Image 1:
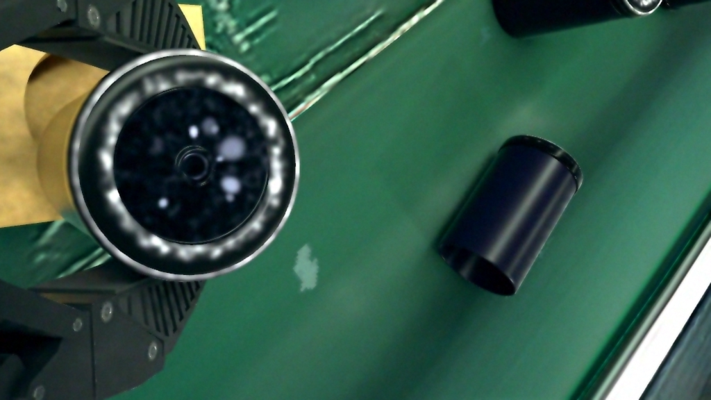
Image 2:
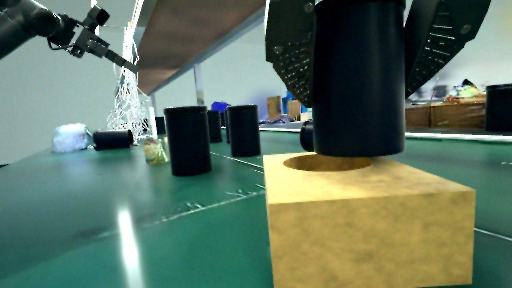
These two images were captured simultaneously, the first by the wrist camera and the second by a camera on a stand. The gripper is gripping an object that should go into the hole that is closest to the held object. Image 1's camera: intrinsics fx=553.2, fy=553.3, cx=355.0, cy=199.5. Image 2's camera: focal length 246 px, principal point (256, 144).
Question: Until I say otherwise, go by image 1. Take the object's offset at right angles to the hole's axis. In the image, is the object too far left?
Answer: No

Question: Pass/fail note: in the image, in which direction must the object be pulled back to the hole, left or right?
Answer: Left

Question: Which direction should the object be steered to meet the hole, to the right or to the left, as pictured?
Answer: It should be steered to the left.

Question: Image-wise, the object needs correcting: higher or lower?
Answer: Higher

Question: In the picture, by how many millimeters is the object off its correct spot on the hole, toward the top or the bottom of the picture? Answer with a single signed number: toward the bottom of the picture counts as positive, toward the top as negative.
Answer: +22.7 mm
